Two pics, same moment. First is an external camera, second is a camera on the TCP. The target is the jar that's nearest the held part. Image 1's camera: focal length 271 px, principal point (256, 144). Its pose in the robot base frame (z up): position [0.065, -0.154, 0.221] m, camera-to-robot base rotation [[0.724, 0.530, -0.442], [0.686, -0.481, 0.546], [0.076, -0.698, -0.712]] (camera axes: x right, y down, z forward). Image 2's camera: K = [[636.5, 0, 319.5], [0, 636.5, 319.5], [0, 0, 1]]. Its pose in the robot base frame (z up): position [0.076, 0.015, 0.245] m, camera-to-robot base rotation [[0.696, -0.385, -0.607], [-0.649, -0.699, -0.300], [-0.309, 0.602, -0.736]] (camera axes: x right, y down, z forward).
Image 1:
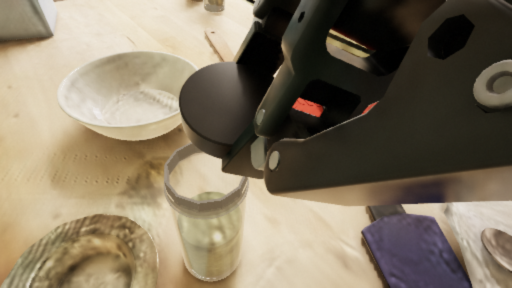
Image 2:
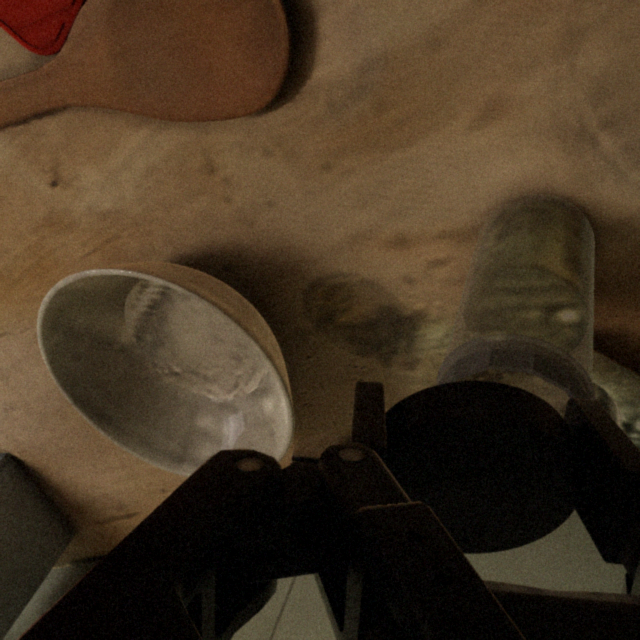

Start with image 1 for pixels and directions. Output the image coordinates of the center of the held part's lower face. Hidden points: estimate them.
(234, 115)

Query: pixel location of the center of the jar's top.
(206, 167)

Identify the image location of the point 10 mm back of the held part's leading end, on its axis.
(235, 102)

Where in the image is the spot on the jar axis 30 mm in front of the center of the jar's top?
(202, 126)

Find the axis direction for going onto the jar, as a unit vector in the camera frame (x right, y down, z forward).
[-0.08, 0.70, 0.71]

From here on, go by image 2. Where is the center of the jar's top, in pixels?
(508, 422)

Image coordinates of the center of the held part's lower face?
(467, 453)

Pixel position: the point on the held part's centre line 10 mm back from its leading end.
(471, 485)

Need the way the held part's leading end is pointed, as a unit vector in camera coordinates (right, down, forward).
[0.09, -0.60, 0.79]

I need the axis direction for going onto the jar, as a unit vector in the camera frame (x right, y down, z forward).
[0.31, -0.60, 0.74]

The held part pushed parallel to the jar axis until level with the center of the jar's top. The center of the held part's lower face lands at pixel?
(481, 380)

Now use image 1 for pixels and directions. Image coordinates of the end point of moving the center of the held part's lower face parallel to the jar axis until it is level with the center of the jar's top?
(233, 153)

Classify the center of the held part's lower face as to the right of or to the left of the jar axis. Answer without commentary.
right

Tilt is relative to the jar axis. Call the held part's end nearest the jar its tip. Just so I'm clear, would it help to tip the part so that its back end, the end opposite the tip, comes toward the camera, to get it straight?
No

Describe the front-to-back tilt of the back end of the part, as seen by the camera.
Leaning toward the camera

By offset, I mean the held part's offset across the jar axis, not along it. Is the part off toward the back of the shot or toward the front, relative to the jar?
Toward the back

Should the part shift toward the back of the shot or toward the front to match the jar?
Toward the front
